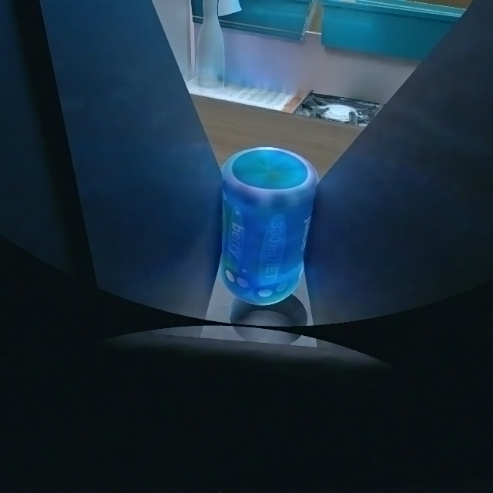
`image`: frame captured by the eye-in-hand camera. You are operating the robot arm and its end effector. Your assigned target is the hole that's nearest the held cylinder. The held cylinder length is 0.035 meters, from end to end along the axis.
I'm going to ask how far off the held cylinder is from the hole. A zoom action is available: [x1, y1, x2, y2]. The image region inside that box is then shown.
[130, 120, 420, 410]
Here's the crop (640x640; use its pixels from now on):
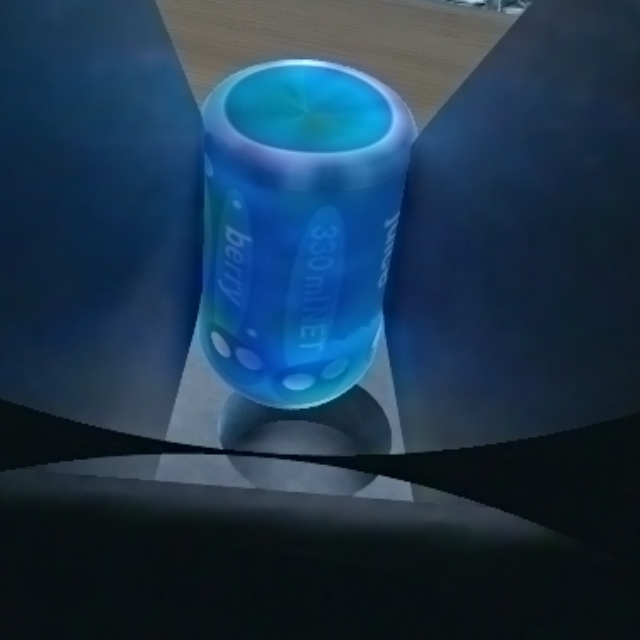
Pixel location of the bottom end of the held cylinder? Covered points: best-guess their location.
(286, 347)
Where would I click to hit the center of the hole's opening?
(305, 430)
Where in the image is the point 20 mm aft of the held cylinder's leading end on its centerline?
(299, 224)
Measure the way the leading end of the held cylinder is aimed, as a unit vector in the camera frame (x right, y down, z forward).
[-0.05, 0.72, 0.69]
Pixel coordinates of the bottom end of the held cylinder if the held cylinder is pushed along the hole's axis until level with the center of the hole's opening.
(278, 426)
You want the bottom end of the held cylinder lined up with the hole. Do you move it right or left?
Right
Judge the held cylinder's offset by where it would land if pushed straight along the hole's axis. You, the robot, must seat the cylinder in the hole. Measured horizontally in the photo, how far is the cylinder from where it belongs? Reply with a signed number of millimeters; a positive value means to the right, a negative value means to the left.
-3.6 mm
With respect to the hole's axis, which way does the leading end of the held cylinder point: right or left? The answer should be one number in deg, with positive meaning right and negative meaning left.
0
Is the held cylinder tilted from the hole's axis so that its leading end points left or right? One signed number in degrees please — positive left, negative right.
0
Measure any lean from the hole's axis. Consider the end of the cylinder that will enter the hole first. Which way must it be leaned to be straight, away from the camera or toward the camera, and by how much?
Toward the camera, 5°
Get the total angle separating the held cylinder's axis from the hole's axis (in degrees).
5
